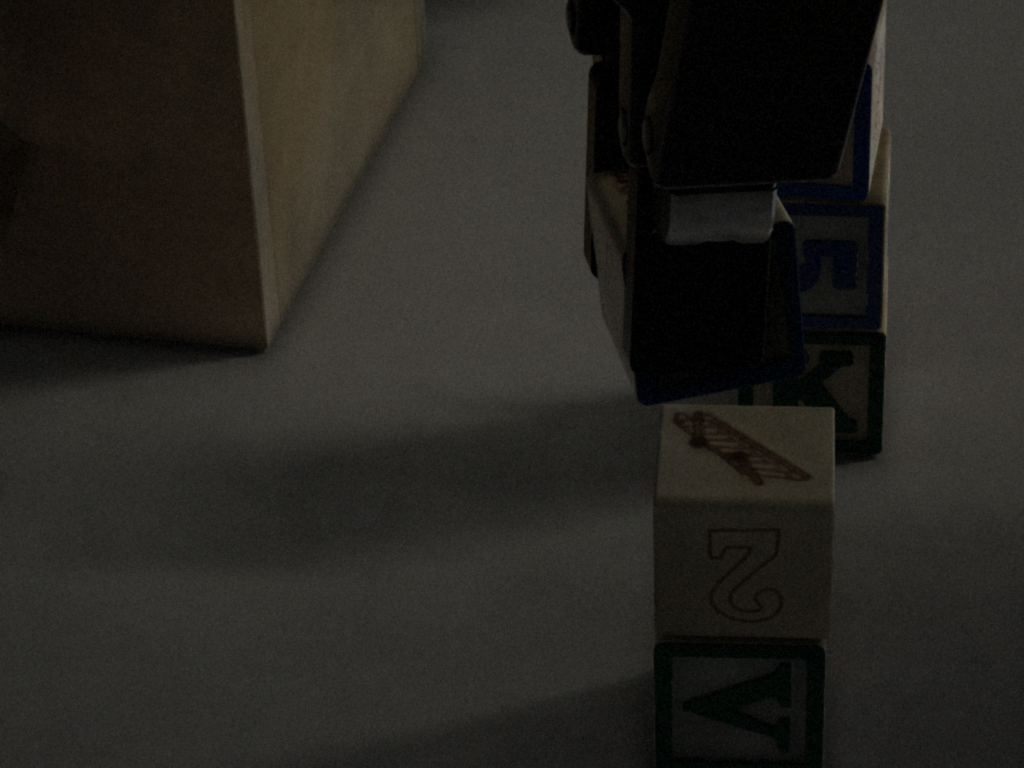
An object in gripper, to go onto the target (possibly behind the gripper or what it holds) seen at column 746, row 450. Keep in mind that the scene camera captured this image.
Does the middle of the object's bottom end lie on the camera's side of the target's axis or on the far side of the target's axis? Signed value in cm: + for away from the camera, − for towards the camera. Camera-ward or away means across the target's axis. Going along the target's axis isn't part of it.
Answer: -0.17
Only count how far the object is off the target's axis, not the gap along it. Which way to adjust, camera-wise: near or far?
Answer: Far.
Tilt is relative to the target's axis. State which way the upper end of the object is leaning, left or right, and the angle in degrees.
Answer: Left, 5 degrees
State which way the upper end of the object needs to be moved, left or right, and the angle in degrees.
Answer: Right, 5 degrees
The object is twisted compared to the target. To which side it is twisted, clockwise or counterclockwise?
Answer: Counterclockwise
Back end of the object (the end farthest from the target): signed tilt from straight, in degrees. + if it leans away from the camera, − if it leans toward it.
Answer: 3°
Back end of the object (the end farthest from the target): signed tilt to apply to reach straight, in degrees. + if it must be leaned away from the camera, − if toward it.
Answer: -3°
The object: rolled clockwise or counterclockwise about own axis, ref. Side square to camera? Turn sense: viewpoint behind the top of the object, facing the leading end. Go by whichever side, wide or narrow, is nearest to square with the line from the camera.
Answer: Counterclockwise
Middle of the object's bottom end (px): [702, 349]
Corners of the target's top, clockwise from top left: [660, 400], [836, 403], [836, 503], [651, 499]
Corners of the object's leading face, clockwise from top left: [602, 322], [763, 292], [807, 376], [638, 409]
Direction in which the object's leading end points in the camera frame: [0.12, 0.86, 0.50]
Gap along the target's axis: 2.17 cm
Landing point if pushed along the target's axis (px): [702, 456]
